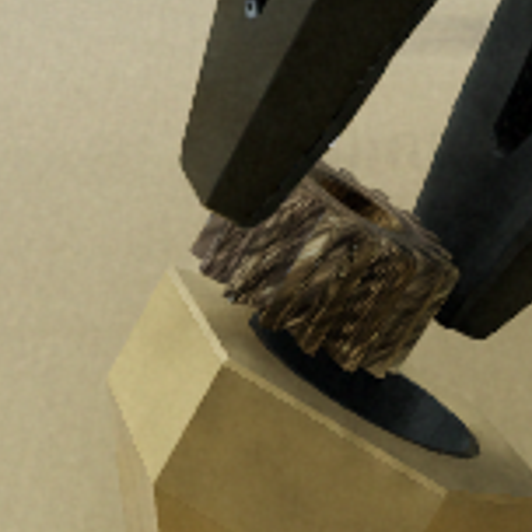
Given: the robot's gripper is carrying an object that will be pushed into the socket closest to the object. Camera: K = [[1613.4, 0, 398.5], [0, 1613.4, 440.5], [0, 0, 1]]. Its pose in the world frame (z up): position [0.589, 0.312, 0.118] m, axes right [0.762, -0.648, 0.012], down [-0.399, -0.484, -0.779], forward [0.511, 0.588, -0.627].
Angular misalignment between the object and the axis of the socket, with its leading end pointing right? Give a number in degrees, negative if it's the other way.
-1
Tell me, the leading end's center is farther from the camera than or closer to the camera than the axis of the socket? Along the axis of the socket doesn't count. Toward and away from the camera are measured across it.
closer
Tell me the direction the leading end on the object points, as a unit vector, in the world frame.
[-0.56, 0.13, -0.82]
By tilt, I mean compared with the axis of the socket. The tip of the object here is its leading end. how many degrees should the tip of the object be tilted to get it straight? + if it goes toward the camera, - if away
+4°
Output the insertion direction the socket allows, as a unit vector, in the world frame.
[-0.59, 0.07, -0.80]
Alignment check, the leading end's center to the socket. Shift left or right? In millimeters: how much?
8.7 mm right
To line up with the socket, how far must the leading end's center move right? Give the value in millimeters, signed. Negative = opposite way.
8.7
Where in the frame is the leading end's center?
(297, 306)
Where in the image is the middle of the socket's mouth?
(366, 383)
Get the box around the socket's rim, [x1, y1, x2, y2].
[261, 318, 468, 451]
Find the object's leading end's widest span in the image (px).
241
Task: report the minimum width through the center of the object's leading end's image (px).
65
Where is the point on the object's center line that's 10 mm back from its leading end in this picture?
(355, 210)
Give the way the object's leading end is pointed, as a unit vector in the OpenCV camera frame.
[-0.52, 0.80, 0.31]
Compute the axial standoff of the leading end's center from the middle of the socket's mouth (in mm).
3.4
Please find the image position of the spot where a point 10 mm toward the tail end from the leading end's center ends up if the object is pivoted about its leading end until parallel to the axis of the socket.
(354, 207)
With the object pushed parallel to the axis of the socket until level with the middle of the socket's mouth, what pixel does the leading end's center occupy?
(277, 339)
